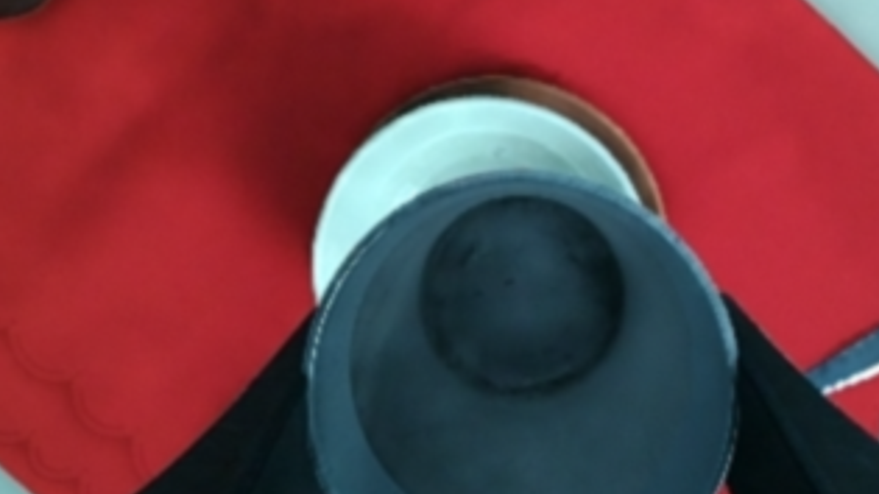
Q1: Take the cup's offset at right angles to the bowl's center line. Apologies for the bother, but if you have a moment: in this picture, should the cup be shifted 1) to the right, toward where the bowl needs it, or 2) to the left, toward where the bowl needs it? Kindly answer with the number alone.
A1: 2
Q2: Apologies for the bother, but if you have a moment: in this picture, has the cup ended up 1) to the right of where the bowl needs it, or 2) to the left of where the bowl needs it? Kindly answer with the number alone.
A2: 1
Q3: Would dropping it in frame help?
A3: Yes
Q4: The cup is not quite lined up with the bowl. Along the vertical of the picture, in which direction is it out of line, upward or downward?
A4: Upward
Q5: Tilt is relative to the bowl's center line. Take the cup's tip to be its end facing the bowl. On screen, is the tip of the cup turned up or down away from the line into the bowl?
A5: down
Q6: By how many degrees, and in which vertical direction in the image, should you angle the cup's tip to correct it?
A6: 4° up
